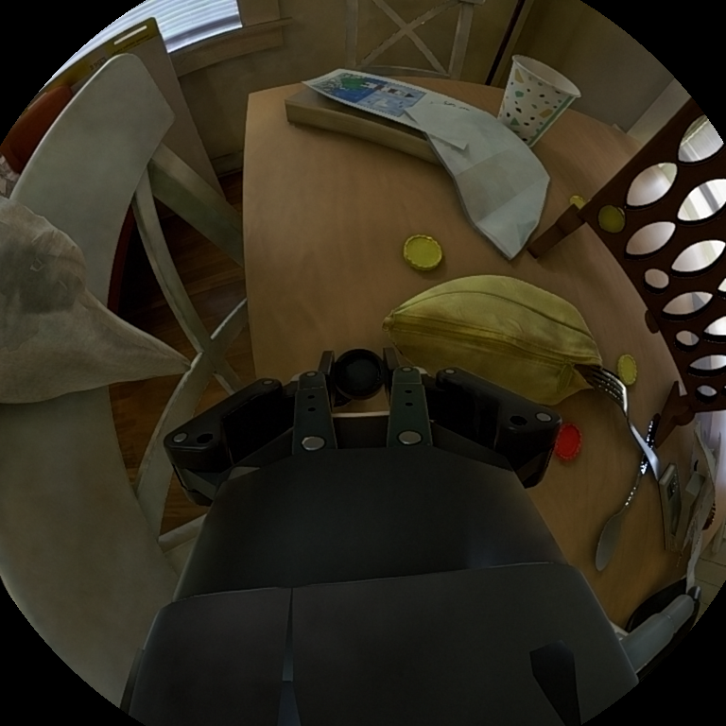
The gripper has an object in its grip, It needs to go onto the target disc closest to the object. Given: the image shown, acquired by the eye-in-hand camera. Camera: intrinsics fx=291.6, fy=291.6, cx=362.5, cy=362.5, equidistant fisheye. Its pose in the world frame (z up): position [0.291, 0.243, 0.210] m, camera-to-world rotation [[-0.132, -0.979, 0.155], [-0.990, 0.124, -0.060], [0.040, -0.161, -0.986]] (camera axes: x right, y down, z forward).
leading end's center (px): (359, 376)
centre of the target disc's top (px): (334, 384)
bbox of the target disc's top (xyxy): [312, 362, 357, 407]
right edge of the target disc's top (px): (357, 384)
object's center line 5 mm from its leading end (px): (359, 373)
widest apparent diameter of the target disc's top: 45 px
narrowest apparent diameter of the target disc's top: 44 px
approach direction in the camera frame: [-0.04, 0.16, 0.99]
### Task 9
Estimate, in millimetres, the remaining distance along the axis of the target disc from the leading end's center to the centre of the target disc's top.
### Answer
Unclear from nearly end-on: roughly 14 to 35 mm. A look from the side would settle it.
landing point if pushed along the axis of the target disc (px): (358, 381)
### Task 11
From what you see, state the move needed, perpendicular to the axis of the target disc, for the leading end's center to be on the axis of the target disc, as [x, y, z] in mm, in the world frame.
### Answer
[-0.4, 16.6, 0.0]
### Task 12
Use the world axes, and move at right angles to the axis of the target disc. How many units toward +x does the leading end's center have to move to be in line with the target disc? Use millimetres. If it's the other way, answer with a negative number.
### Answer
-0.4
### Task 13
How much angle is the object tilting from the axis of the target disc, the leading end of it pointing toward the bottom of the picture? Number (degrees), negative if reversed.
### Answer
20
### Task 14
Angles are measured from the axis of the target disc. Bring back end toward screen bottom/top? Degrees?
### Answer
Toward screen bottom, 20°
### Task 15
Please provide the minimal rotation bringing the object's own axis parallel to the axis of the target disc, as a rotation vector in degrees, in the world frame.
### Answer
[-2, -20, 0]
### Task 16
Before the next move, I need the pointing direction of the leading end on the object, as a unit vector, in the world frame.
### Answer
[-0.34, 0.03, -0.94]
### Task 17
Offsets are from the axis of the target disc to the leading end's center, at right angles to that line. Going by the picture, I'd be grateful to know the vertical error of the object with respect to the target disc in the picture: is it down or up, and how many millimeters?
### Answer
Up, 2.6 mm
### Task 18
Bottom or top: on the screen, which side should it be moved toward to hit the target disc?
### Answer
bottom
